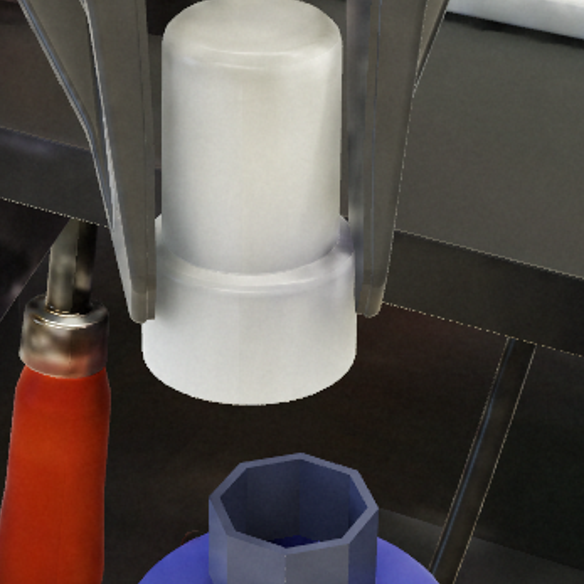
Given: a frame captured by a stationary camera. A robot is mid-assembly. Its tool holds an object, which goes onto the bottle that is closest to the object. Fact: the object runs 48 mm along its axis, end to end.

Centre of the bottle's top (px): (293, 502)
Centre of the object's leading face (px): (249, 351)
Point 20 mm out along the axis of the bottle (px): (295, 384)
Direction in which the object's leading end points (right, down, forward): [-0.01, 0.88, 0.48]
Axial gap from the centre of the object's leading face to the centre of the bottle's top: 25 mm
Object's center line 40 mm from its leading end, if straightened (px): (251, 88)
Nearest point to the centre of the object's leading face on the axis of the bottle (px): (296, 352)
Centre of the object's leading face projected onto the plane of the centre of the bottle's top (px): (247, 501)
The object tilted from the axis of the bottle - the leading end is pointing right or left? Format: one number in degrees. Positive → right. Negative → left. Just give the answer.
+0.5
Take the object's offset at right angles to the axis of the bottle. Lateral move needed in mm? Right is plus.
6 mm
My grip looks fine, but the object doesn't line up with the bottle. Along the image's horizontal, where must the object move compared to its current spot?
To the right of it.
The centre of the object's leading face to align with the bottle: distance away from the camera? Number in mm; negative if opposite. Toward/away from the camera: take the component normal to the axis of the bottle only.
0
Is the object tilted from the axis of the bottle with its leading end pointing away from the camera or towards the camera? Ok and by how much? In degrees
Towards, 3.8°
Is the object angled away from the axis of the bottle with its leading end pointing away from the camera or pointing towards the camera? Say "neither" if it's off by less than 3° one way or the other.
Towards
